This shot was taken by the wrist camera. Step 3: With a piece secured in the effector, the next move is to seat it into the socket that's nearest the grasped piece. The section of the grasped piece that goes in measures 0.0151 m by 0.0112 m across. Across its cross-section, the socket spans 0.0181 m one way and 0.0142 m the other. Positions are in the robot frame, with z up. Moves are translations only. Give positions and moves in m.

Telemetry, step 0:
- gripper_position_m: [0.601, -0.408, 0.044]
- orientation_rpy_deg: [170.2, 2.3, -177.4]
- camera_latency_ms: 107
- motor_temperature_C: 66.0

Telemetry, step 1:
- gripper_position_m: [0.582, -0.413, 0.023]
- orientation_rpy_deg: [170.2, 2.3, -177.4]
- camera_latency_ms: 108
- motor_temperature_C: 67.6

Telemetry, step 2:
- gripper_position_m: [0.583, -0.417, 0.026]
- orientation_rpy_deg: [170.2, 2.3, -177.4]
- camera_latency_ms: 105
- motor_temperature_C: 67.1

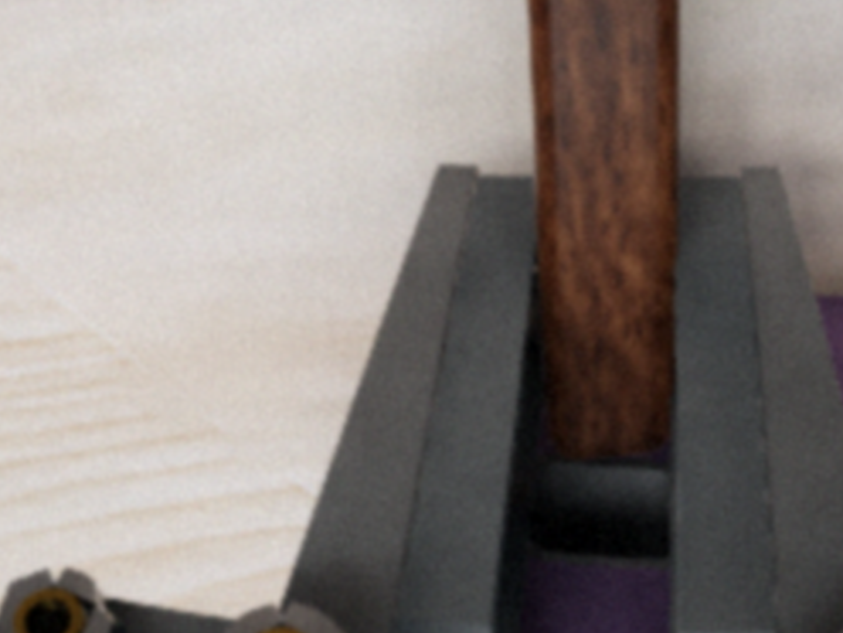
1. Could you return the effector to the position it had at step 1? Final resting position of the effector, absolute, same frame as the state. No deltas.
[0.582, -0.413, 0.023]
